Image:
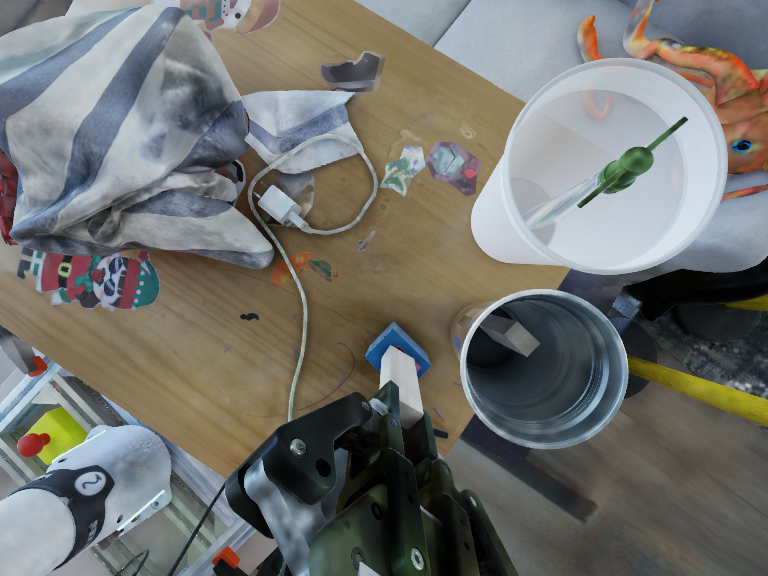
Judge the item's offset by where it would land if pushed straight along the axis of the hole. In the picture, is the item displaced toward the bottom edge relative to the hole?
No
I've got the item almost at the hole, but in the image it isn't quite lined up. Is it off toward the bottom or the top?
top
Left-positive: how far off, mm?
4.3 mm
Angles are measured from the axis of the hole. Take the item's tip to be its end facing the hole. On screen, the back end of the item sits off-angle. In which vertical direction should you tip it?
Up
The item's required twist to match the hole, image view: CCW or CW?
CW
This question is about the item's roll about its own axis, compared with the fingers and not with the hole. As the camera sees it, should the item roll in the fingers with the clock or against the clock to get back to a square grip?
with the clock
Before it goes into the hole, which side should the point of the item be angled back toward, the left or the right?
It should be angled back toward the right.
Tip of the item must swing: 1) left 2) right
2
